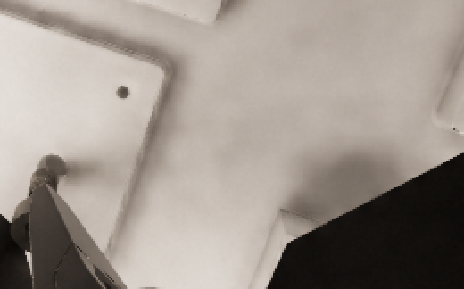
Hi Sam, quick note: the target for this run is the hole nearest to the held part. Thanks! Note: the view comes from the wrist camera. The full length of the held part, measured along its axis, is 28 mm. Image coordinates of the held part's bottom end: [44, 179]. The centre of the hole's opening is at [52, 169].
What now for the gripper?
Swing the held part's rear end 10° left and 14° up in the image, pivoting on its leading end. Shift the held part 1.3 mm right and 2.3 mm up in the image. Then guide it straight in.
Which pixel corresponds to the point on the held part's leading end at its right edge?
[58, 179]
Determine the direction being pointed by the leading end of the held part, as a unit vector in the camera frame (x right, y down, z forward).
[0.05, -0.39, 0.92]
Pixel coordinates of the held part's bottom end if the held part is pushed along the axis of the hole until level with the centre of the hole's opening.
[48, 176]
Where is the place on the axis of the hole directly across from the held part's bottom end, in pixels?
[49, 172]
